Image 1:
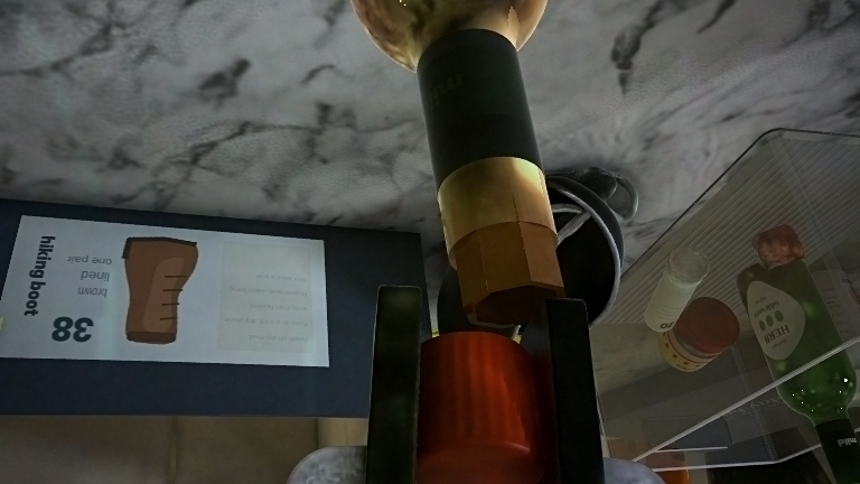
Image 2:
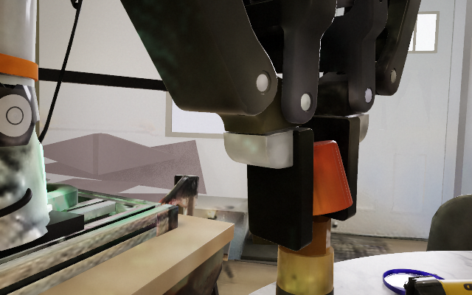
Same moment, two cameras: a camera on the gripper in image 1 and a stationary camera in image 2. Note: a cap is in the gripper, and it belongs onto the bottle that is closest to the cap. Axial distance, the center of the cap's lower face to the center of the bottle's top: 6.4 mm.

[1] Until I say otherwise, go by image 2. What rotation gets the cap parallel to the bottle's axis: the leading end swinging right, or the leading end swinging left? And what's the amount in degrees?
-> 11° left
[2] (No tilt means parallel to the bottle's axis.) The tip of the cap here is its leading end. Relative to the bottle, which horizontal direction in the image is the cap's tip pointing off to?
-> Right
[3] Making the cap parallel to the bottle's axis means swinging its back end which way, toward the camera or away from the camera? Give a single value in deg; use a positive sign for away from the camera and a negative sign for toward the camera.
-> 0
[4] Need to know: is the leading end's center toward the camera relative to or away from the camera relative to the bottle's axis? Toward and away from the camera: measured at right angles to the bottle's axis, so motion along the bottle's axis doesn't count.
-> Toward
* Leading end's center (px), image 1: (467, 365)
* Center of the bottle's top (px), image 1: (515, 306)
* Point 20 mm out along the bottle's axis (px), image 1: (537, 417)
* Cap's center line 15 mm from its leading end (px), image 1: (473, 443)
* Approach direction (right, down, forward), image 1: [-0.12, -0.86, 0.50]
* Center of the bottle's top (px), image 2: (304, 216)
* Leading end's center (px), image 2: (317, 207)
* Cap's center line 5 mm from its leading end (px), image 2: (314, 192)
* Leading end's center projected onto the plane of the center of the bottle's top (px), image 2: (316, 226)
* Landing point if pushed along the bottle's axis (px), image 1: (462, 332)
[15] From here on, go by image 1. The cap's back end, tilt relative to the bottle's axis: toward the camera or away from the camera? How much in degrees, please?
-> 11° toward
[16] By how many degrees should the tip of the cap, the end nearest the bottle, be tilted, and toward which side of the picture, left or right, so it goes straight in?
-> 4° to the left
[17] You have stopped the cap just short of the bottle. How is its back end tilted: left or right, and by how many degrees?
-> Left, 4°
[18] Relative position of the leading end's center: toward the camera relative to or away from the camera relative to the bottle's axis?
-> Away
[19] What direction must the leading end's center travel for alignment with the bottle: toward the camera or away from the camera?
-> Toward
